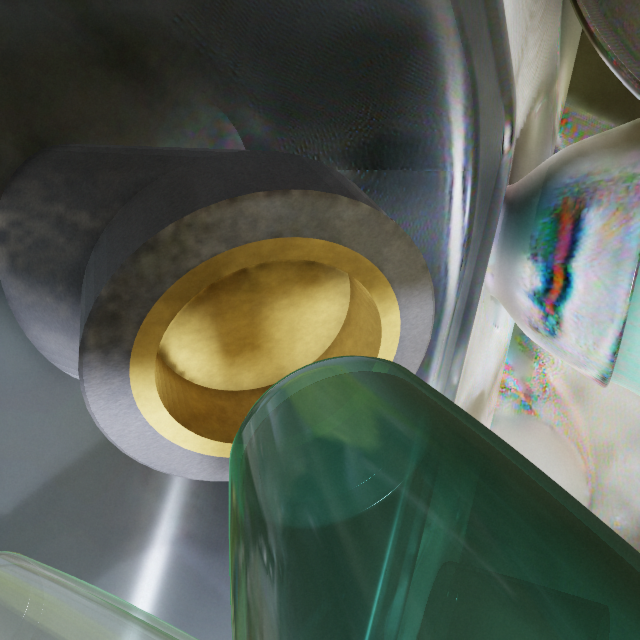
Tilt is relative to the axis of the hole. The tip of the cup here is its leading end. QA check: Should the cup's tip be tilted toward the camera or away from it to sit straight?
The tip should be tilted 5° toward the camera.
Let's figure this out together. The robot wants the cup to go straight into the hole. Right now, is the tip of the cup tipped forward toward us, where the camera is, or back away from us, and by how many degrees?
Back away from us, 5 degrees.
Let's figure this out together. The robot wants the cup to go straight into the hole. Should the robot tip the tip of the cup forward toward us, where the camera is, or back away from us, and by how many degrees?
Forward toward us, 5 degrees.
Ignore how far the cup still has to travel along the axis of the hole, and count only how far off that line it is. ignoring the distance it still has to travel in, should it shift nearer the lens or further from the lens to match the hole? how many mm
nearer the lens, 16.4 mm
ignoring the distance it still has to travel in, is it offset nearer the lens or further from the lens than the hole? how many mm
further from the lens, 16.4 mm
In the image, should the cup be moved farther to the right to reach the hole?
No
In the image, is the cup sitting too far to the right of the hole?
Yes
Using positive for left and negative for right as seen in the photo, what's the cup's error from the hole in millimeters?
-5.7 mm
